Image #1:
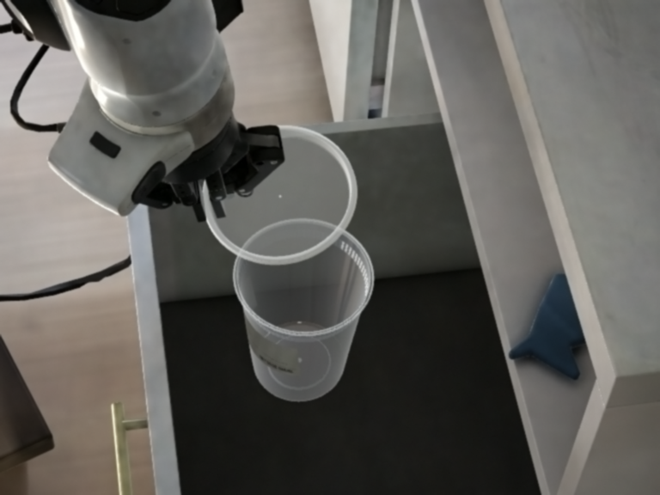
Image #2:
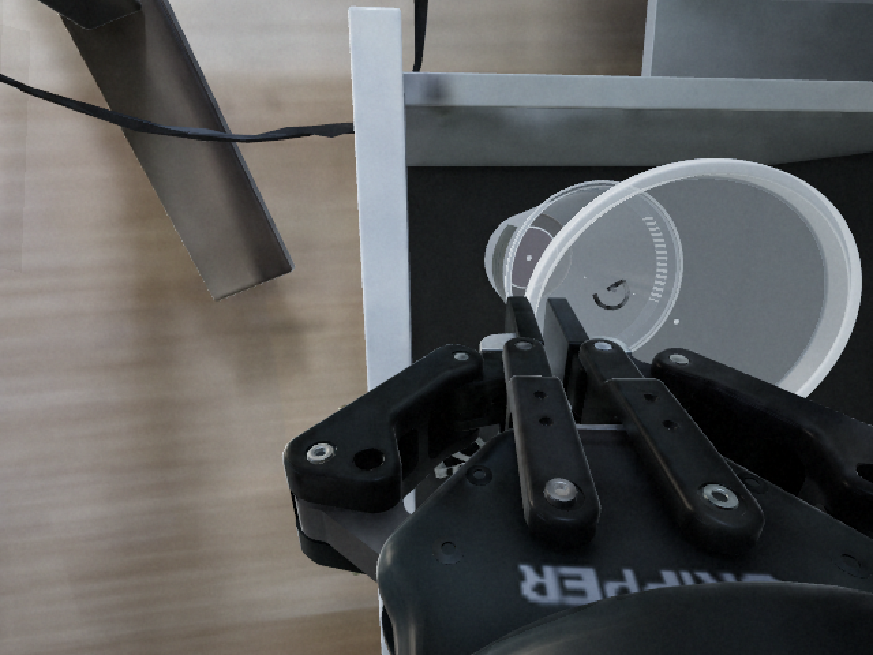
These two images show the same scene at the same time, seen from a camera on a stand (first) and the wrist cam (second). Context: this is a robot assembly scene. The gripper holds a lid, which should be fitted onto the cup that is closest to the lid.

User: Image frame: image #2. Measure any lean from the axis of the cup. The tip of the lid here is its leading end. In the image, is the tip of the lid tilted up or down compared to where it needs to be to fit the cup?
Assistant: up
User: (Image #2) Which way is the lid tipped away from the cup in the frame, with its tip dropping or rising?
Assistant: rising
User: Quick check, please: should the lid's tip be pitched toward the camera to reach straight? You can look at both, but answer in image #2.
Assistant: Yes
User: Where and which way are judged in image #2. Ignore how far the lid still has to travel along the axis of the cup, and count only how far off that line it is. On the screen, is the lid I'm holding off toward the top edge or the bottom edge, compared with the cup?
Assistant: bottom
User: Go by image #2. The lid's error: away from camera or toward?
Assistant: Toward the camera.
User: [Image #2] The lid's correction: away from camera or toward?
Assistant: Away from the camera.
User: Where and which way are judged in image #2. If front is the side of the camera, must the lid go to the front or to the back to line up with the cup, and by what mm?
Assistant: To the back, 19.9 mm.
